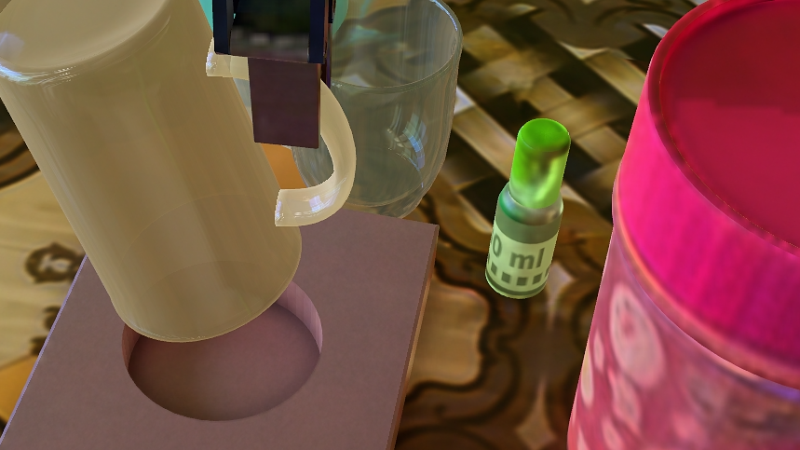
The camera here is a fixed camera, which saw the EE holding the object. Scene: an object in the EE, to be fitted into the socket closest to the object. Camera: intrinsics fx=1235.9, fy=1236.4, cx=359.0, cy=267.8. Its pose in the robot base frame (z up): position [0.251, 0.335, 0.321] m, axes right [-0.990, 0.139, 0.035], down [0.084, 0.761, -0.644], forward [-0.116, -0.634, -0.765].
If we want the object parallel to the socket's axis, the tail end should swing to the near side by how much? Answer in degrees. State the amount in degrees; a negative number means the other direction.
4
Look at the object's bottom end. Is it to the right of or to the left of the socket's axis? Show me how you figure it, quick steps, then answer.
Bottom at [205, 263], socket at [222, 336]
Gap along the axis ≈ 29.3 mm
Pushed straight in, it lands at [210, 309]
Its miss has a component of 10.1 px left
Scale that way ≈ 2.46 px/mm
Offset = 10.1 / 2.46 = 4.1 mm
So: left
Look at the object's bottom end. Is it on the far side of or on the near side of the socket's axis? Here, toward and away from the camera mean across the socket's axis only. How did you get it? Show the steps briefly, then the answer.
Bottom at [205, 263], socket at [222, 336]
Gap along the axis ≈ 29.3 mm
Pushed straight in, it lands at [210, 309]
Its miss has a component of 28.5 px to the far side
Scale that way ≈ 1.93 px/mm
Offset = 28.5 / 1.93 = 14.8 mm
So: far side
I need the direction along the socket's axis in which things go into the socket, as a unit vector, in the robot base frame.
[0.00, 0.00, -1.00]
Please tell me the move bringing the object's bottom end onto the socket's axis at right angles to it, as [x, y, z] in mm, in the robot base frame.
[-4.1, 14.7, 0.0]
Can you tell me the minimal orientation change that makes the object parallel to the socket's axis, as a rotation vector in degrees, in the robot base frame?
[-4, -15, 0]
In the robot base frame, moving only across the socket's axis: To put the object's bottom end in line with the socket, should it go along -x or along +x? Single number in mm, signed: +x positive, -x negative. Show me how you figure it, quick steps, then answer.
Move right ≈ 4.1 mm, along [-1.00, 0.00, 0.00]
Move to the far side ≈ -14.7 mm, along [0.00, -1.00, 0.00]
x: 4.1 × -1.0 + -14.7 × 0.0 = -4.1 mm
So: -4.1
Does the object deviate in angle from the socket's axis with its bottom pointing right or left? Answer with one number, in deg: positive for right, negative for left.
15
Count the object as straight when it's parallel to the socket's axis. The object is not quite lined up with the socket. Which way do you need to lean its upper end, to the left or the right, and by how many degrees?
To the right, 15°
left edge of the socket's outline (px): [121, 346]
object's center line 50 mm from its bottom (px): [162, 174]
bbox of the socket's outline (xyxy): [122, 260, 322, 421]
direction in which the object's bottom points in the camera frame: [0.23, 0.65, 0.73]
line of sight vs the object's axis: 46°
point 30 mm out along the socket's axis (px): [218, 290]
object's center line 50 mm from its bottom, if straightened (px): [197, 174]
